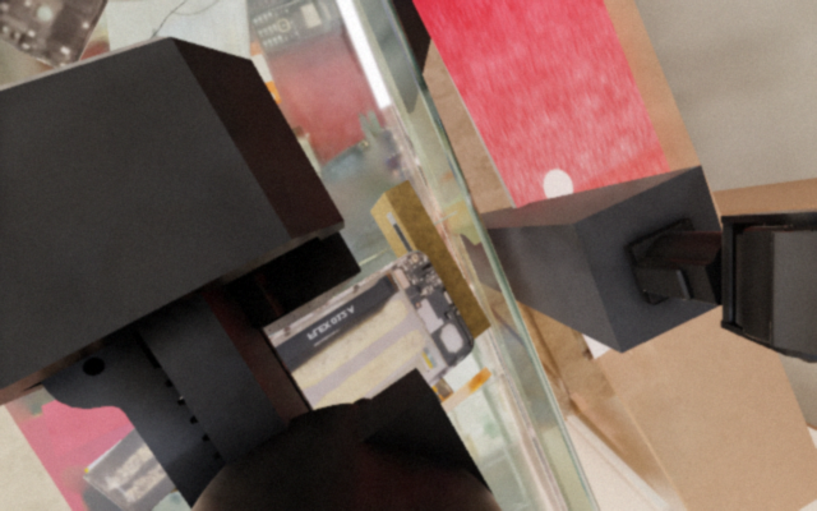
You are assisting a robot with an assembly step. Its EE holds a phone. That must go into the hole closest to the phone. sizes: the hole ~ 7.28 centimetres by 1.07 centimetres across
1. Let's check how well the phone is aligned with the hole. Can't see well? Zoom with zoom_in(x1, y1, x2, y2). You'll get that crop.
zoom_in(260, 90, 640, 470)
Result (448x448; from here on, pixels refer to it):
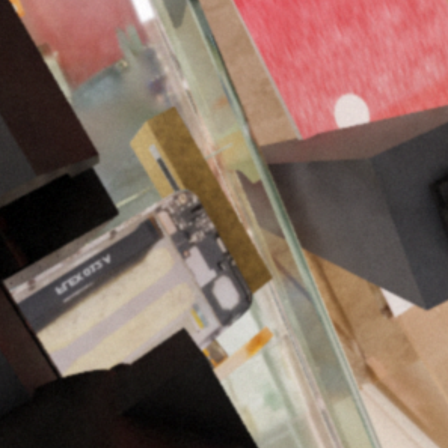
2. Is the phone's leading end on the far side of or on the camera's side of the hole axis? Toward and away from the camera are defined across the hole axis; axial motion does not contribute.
camera's side
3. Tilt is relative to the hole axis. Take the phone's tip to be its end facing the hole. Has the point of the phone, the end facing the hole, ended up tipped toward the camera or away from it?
Away from it
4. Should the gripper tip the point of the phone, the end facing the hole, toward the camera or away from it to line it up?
Toward the camera
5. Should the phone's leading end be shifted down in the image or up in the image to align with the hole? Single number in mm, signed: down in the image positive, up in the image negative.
-26.0
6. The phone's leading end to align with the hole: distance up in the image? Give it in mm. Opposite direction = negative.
26.0
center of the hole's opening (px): [188, 209]
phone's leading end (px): [222, 244]
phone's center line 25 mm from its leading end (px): [182, 273]
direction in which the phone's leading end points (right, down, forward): [0.79, -0.49, 0.37]
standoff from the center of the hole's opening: 7.6 mm
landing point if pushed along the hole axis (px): [233, 235]
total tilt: 5 deg
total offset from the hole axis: 45.8 mm
